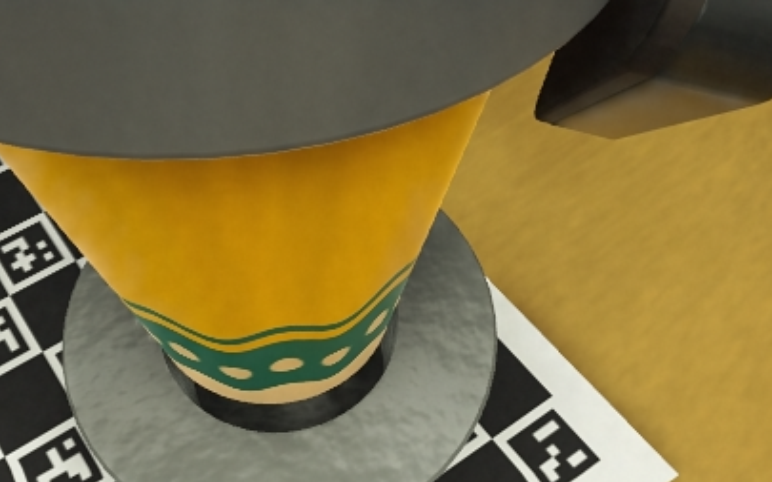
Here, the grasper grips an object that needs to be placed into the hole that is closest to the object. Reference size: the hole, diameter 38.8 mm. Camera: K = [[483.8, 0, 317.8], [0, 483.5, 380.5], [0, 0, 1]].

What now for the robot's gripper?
Swing the object's tail end 3° toward the camera, pivoting on its bottom. Then push it straight in.
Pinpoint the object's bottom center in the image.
[273, 295]
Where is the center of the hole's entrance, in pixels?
[278, 316]
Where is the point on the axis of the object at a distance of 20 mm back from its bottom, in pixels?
[259, 200]
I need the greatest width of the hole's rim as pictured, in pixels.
239 px
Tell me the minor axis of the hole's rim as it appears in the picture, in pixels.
214 px
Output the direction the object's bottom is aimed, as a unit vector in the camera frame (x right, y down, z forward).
[-0.01, 0.38, 0.93]
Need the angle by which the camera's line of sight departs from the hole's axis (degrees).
27°
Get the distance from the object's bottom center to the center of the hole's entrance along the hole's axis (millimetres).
6.0 mm
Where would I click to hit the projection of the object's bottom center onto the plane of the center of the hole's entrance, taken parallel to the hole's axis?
[276, 313]
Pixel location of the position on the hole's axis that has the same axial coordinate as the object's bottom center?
[275, 298]
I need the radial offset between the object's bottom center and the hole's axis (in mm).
0.5 mm
